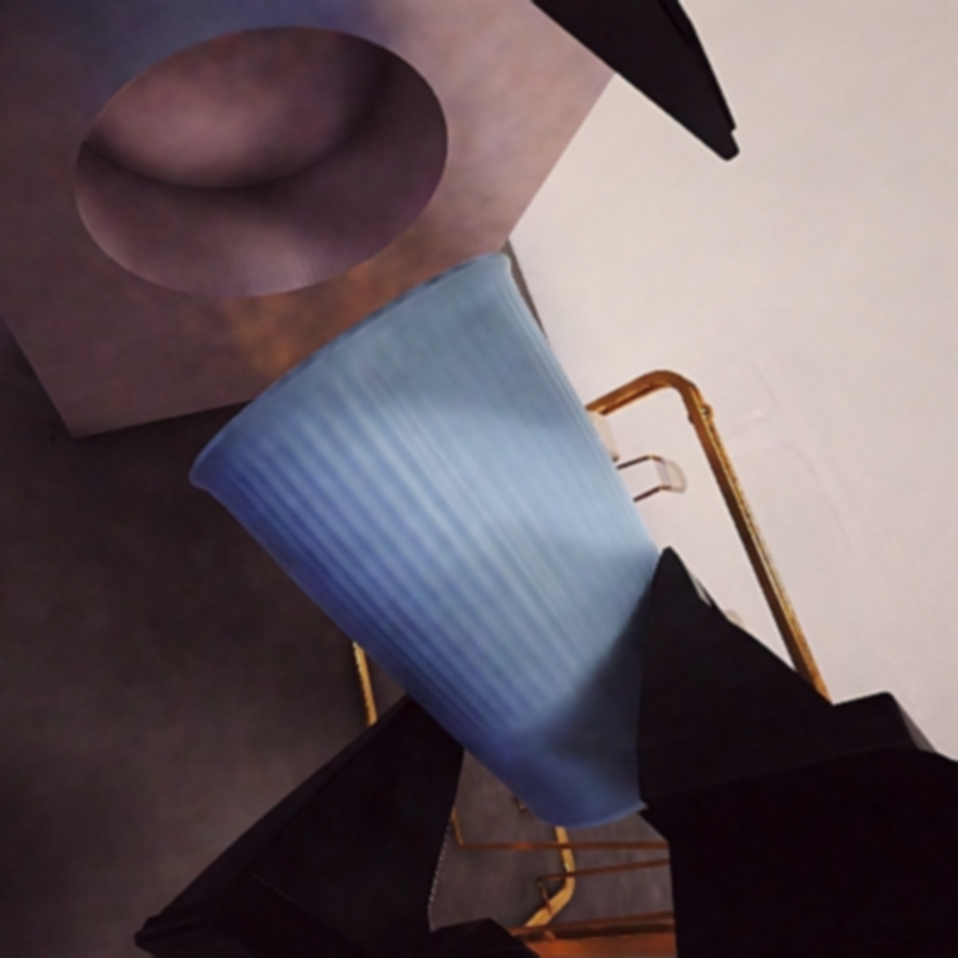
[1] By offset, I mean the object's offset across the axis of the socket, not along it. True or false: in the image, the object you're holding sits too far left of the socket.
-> False
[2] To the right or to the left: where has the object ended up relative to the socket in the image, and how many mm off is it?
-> To the right, 1 mm
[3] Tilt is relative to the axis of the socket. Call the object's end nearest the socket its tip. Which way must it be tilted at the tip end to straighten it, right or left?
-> right
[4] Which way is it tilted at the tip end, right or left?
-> left
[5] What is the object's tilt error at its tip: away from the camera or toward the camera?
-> The tip is off by 13° toward the camera.
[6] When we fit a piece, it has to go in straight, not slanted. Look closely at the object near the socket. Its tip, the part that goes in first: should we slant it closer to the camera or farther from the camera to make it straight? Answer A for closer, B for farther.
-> B
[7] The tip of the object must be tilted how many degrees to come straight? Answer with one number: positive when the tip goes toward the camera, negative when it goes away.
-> -13°
